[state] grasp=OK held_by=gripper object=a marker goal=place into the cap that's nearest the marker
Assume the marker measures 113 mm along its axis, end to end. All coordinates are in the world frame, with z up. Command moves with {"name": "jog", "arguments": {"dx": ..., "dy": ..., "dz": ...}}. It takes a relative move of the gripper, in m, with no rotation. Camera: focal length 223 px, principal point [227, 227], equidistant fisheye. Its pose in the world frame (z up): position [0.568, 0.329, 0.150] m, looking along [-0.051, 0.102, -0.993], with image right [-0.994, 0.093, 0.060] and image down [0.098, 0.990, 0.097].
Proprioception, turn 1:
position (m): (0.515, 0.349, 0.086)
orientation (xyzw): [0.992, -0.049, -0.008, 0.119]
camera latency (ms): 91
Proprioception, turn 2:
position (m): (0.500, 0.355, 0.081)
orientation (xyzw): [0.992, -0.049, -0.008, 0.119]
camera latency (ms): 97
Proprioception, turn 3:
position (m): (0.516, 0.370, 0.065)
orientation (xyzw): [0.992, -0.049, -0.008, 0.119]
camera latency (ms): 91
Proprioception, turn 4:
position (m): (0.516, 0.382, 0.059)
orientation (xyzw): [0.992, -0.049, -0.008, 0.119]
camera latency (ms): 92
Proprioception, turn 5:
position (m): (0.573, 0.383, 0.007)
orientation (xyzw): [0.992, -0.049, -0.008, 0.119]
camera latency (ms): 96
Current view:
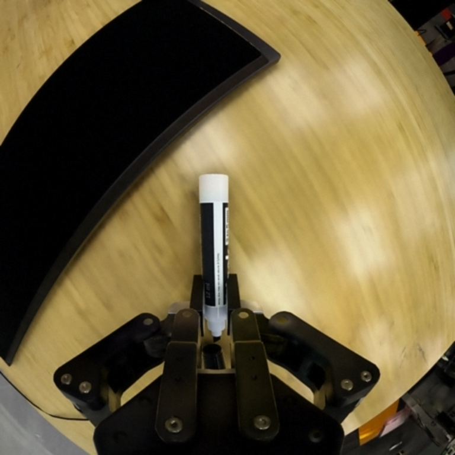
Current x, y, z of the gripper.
(0.573, 0.383, 0.007)
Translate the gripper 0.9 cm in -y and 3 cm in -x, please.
{"name": "jog", "arguments": {"dx": -0.030, "dy": -0.009, "dz": 0.000}}
